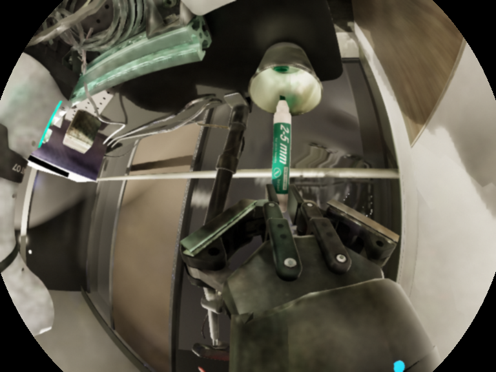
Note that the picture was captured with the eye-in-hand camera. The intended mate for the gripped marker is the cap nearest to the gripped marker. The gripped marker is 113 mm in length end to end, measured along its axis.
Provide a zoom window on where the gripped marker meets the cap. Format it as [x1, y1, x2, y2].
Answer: [220, 40, 320, 140]
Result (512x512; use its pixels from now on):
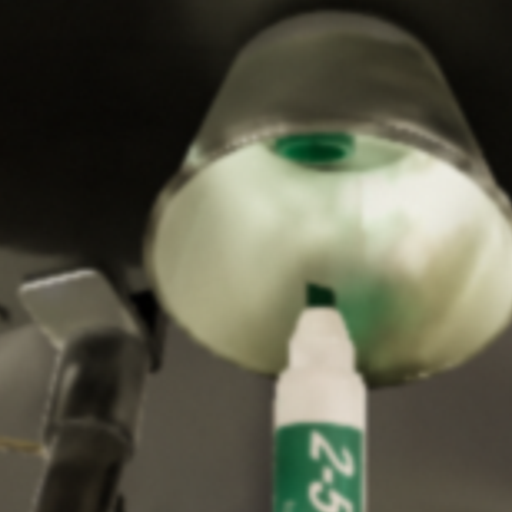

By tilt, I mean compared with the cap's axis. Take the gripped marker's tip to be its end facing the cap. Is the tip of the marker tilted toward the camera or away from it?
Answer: away

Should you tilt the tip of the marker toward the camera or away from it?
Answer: toward

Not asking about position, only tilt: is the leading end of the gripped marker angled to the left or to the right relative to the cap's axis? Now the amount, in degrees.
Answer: 0°

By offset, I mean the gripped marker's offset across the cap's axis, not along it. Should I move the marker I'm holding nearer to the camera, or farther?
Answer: I should move it farther.

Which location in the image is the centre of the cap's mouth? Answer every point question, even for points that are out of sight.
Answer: [315, 152]

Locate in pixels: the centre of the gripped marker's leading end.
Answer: [318, 283]

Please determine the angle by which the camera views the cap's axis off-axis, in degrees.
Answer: 72

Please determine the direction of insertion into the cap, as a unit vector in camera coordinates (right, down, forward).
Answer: [-0.01, -0.95, -0.32]

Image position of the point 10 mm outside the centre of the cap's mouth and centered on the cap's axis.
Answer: [316, 197]

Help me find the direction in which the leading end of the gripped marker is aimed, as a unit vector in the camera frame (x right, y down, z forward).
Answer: [0.04, -0.99, -0.10]

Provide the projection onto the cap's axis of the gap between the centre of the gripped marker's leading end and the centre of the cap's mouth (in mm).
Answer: 30

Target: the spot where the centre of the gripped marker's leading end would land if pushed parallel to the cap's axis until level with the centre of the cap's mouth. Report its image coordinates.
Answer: [315, 142]

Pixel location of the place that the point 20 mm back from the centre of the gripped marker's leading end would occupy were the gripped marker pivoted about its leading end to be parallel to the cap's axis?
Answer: [318, 383]

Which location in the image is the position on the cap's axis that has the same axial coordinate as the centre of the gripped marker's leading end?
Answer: [317, 289]
